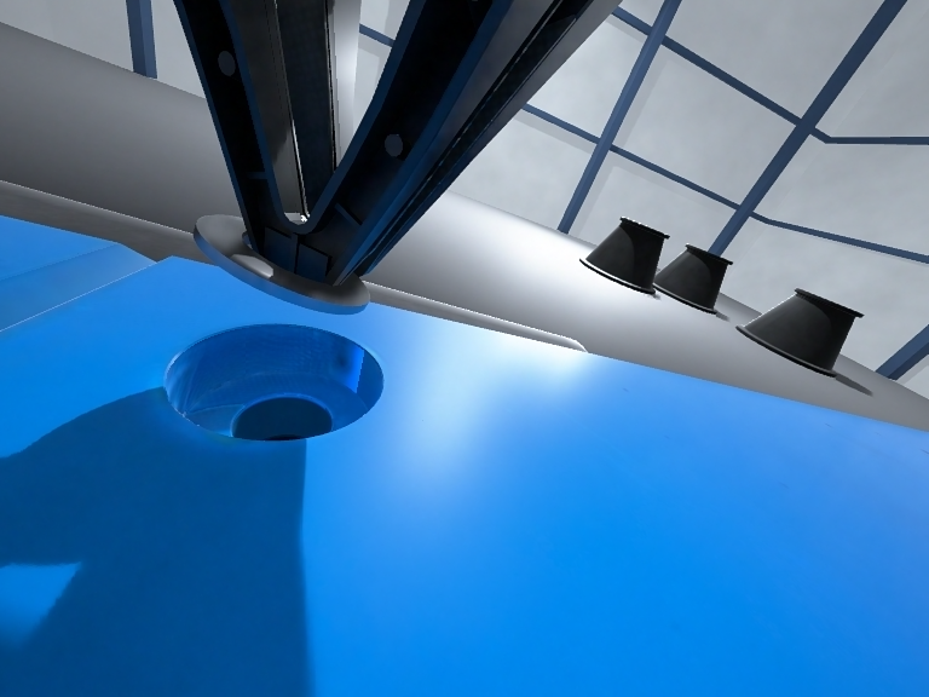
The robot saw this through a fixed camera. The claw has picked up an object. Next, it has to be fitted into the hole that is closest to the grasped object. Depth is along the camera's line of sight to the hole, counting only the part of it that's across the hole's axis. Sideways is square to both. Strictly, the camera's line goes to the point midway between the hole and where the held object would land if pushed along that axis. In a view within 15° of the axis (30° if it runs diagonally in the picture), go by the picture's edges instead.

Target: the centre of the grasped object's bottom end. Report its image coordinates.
[291, 270]
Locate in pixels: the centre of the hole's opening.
[289, 370]
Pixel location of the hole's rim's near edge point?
[285, 439]
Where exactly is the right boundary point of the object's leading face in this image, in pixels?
[365, 301]
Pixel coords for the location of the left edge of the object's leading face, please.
[194, 230]
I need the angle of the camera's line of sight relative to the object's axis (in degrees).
71
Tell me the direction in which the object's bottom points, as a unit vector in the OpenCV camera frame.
[-0.53, 0.80, 0.28]
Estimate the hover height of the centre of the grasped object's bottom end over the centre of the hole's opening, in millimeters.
22
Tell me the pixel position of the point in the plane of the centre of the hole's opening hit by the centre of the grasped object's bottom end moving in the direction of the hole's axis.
[285, 364]
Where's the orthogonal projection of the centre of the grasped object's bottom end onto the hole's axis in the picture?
[296, 275]
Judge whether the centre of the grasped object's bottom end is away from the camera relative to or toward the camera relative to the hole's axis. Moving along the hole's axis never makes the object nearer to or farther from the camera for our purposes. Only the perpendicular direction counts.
Away
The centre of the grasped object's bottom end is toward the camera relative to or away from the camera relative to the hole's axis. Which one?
Away
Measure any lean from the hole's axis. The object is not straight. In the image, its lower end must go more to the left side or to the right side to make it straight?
right
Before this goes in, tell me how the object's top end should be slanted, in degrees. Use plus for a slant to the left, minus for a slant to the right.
+17°
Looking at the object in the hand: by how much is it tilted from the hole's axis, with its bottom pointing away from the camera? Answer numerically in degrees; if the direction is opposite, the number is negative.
-2
